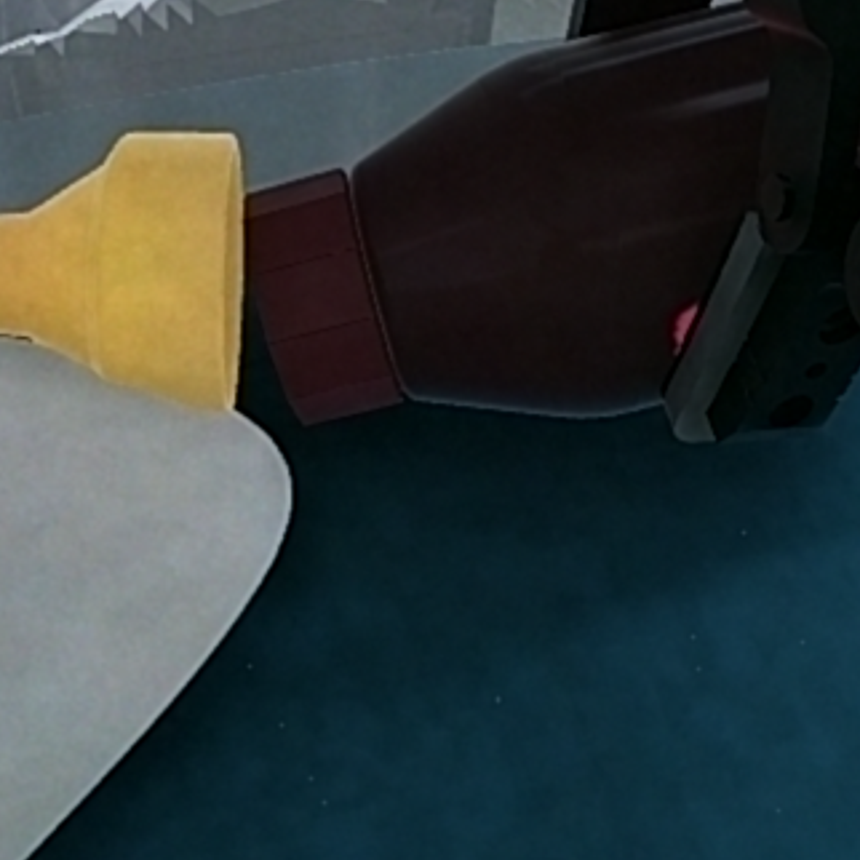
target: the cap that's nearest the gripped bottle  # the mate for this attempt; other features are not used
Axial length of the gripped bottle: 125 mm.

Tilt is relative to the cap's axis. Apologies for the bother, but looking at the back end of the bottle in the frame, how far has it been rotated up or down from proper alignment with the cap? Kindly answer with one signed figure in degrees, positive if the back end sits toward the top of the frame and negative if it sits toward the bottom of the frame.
+16°
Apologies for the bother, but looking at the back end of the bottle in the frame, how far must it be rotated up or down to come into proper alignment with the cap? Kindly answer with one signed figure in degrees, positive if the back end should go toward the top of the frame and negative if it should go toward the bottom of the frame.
-16°
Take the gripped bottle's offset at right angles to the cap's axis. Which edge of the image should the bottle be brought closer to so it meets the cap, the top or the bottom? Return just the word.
top
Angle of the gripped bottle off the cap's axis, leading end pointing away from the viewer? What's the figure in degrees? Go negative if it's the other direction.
8
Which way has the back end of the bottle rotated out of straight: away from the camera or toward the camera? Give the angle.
Toward the camera, 8°
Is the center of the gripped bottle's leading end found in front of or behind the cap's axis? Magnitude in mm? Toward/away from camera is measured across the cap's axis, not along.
Can't tell exactly from this view: somewhere between 2 mm in front and 23 mm behind. A closer look or another angle would help.
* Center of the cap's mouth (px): (233, 278)
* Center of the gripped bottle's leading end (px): (279, 309)
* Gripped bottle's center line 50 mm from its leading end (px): (592, 228)
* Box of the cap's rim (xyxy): [223, 148, 241, 409]
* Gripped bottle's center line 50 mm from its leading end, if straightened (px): (593, 318)
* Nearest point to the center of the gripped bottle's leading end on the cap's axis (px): (278, 279)
